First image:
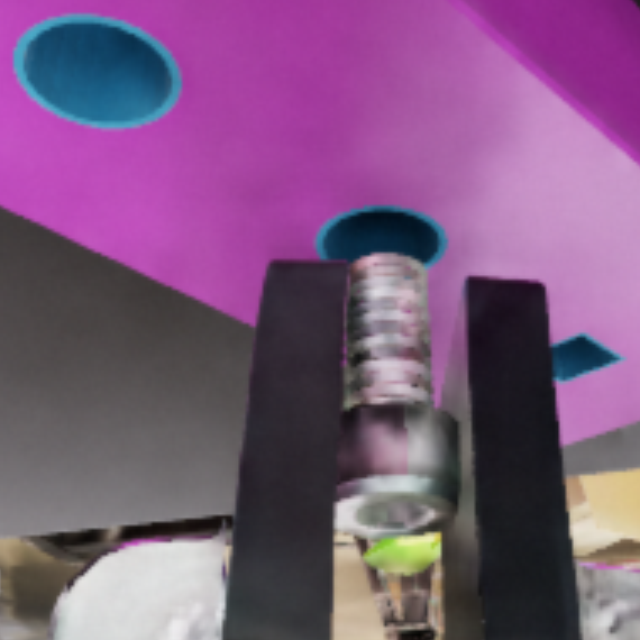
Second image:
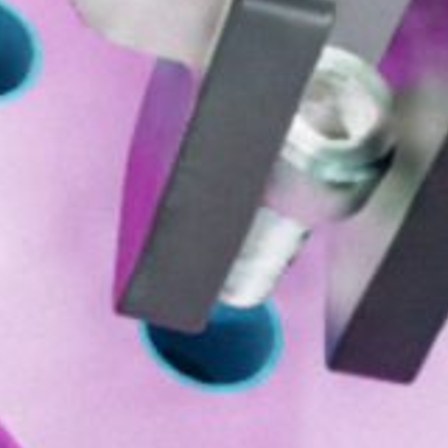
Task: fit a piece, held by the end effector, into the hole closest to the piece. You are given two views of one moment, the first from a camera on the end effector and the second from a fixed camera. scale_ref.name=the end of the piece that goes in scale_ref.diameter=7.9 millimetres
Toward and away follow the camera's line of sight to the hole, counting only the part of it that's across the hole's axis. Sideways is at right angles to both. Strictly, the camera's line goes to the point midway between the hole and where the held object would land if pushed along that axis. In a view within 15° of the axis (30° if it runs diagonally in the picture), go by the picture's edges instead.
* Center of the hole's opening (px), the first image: [381, 244]
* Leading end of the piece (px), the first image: [385, 276]
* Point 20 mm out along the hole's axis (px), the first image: [383, 429]
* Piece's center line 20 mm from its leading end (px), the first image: [391, 475]
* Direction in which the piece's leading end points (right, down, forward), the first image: [-0.01, -0.85, 0.53]
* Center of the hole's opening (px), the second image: [209, 325]
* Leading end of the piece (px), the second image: [234, 265]
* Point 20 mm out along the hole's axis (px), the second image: [286, 197]
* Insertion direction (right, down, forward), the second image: [-0.29, 0.55, 0.78]
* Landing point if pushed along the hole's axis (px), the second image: [214, 299]
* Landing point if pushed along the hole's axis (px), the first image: [384, 229]
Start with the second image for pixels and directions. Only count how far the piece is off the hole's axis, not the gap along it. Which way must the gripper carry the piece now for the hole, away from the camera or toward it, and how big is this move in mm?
Toward the camera, 2.6 mm.
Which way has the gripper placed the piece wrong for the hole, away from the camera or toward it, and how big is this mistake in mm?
Away from the camera, 2.6 mm.
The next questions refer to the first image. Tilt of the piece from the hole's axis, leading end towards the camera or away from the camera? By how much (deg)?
0°
